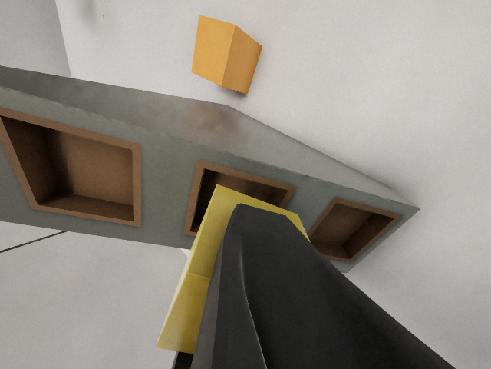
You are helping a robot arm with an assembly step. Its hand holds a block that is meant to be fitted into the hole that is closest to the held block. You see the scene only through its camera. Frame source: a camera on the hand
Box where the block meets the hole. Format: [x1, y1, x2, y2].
[140, 90, 360, 310]
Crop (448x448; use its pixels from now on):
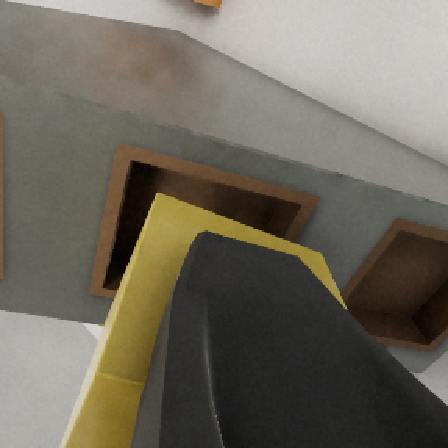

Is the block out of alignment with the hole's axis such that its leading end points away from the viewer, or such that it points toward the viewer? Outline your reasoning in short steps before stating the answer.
If it were straight, the block would be seen about 48° from end-on
It's seen about 44° from end-on
Its tail end leans 48 - 44 = 4° toward the viewer, so its leading end points away from the viewer
Answer: away

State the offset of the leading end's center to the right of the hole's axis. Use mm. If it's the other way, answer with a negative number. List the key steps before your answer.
Leading end at (208, 286), hole at (195, 249)
Gap along the axis ≈ 13.1 mm
Pushed straight in, it lands at (206, 250)
Its miss has a component of 11.2 px to the right
Scale that way ≈ 3.59 px/mm
Offset = 11.2 / 3.59 = 3.1 mm
Answer: 3.1

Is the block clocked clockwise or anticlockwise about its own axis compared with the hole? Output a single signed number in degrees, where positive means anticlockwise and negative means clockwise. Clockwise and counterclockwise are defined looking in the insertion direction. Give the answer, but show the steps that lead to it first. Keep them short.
Across its leading end, its midline runs from (129, 260) to (280, 310)
Matched to the hole, that would run from (127, 266) to (283, 305)
So it's rolled about 5° clockwise
Answer: -5

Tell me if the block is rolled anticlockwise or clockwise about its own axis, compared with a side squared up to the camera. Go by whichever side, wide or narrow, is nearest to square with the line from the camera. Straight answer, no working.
clockwise

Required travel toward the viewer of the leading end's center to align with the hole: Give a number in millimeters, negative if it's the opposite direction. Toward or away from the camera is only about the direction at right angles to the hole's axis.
0.5

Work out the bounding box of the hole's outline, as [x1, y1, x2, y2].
[102, 159, 302, 312]

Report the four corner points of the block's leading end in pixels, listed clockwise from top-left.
(157, 191), (322, 253), (246, 356), (107, 316)

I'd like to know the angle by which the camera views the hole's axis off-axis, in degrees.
42°

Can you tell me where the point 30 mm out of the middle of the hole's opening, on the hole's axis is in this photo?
(196, 350)
